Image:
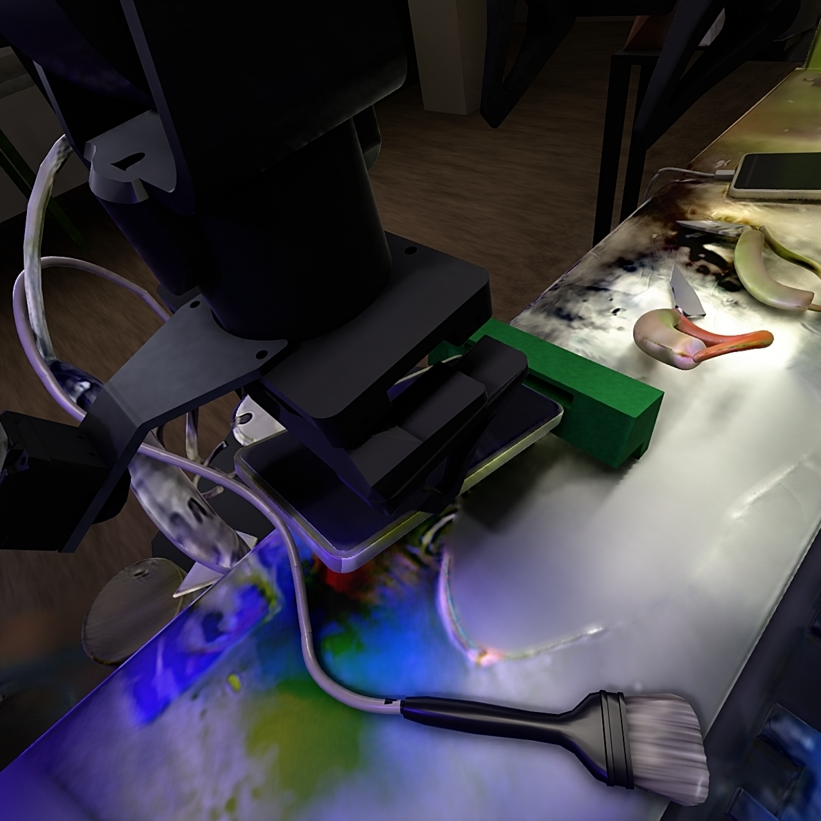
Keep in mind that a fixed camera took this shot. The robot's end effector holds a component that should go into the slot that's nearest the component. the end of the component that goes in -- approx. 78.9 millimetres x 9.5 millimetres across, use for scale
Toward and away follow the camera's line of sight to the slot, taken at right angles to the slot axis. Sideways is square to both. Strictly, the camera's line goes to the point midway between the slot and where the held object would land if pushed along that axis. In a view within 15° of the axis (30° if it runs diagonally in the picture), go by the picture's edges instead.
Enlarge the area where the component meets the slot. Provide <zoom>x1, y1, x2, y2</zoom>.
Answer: <zoom>170, 210, 630, 670</zoom>
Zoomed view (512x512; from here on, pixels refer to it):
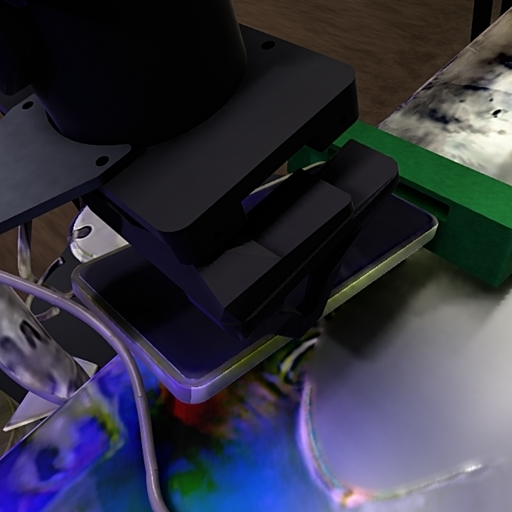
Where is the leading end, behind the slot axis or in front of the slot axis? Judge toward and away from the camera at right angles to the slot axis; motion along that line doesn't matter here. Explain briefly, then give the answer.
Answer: Leading end at (379, 193), slot at (383, 182)
Gap along the axis ≈ 1.9 mm
Pushed straight in, it lands at (381, 192)
Its miss has a component of 6.3 px away from the viewer
Scale that way ≈ 1.37 px/mm
Offset = 6.3 / 1.37 = 4.6 mm
Final answer: Behind
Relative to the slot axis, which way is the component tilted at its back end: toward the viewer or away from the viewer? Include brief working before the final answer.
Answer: If it were straight, the component would be seen about 44° from end-on
It's seen about 40° from end-on
Its back end leans 44 - 40 = 4° toward the viewer, so its leading end points away from the viewer
Final answer: Toward
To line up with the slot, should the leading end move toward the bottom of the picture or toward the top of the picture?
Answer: Up
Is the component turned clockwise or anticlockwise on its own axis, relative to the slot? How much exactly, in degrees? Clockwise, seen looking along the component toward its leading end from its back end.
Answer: 1° clockwise
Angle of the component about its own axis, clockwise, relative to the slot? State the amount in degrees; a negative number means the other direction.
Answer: 1
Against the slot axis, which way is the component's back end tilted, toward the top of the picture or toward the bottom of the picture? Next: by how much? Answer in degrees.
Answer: 2° up
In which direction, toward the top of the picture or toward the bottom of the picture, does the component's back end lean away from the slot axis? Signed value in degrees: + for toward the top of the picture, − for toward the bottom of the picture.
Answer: 2
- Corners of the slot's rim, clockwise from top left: (328, 147), (450, 206), (445, 222), (326, 162)
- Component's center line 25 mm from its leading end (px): (351, 208)
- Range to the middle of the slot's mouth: 29.6 cm
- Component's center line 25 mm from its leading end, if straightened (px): (350, 211)
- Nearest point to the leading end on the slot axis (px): (380, 183)
